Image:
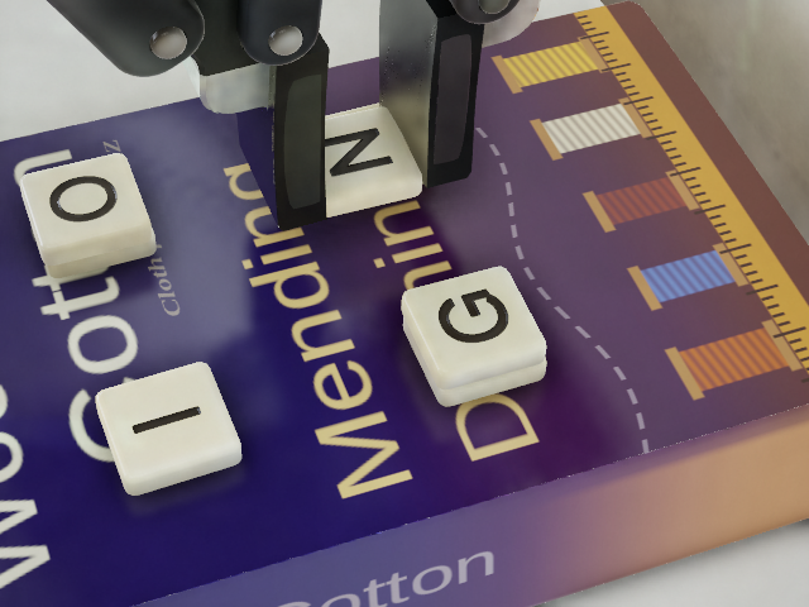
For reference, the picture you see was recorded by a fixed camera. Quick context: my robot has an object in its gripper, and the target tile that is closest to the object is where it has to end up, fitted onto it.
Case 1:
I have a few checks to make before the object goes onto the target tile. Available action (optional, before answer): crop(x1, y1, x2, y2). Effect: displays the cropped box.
crop(160, 110, 510, 460)
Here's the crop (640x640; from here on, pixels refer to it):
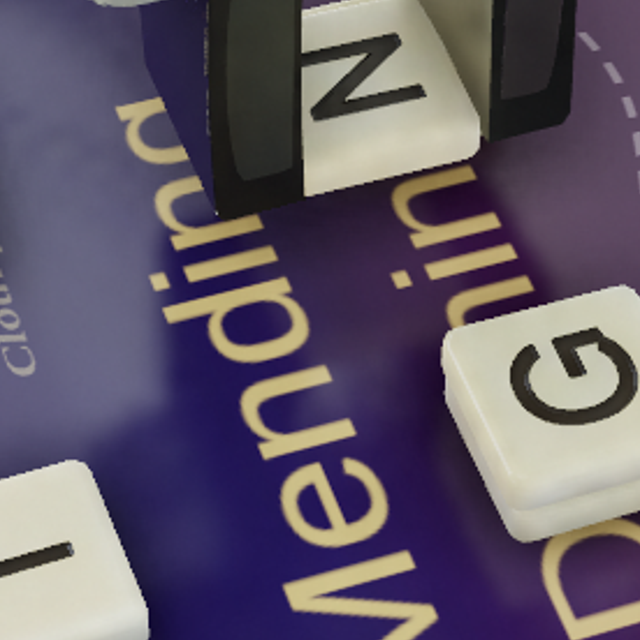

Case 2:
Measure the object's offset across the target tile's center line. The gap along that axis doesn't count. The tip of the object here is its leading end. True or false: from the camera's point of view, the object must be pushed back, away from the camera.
True

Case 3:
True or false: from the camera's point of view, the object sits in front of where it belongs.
True
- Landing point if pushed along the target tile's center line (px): [354, 155]
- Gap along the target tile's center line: 6.7 mm
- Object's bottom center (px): [355, 107]
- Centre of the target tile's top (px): [385, 57]

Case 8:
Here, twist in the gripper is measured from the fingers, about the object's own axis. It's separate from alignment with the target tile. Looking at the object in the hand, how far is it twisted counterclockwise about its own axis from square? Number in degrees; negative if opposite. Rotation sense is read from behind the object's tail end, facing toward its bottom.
-3
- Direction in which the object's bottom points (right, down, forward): [-0.04, 0.62, 0.78]
